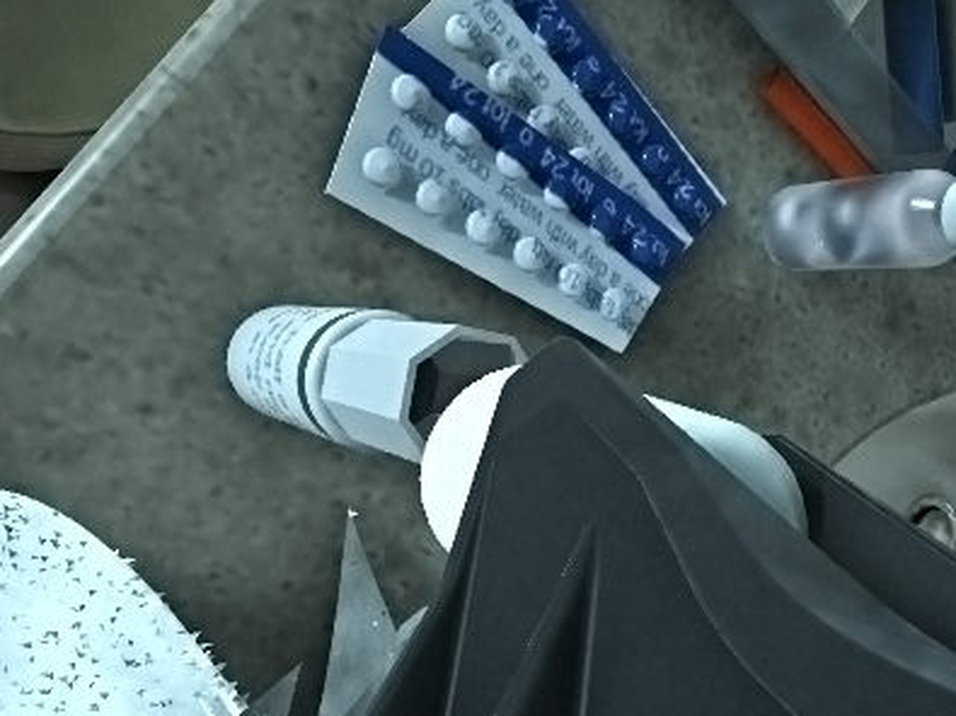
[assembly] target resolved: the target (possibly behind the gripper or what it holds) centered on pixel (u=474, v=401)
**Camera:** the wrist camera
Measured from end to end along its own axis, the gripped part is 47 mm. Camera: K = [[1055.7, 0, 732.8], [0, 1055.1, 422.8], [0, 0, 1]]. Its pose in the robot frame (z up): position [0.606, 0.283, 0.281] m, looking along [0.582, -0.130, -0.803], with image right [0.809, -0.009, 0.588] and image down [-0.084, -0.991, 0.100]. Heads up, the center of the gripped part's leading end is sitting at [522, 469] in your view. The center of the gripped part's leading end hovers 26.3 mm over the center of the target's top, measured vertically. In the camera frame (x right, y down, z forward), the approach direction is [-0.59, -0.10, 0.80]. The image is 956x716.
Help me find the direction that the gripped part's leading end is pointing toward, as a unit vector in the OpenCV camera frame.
[-0.56, -0.18, 0.81]

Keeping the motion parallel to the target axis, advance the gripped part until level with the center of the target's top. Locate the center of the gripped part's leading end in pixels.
[451, 446]

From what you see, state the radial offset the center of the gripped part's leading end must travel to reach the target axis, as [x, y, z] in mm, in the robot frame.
[4.0, 6.9, 0.0]

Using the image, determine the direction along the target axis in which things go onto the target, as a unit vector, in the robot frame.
[0.00, 0.00, -1.00]

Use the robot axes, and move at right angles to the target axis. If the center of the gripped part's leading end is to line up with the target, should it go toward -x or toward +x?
+x

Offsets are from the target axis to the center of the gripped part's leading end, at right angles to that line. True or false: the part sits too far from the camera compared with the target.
False

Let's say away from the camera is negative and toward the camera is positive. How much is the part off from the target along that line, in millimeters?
+1.6 mm

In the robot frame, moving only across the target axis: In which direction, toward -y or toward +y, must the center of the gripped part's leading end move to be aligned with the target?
+y

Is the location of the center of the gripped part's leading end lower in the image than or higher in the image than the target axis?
Lower

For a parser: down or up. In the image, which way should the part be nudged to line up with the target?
up
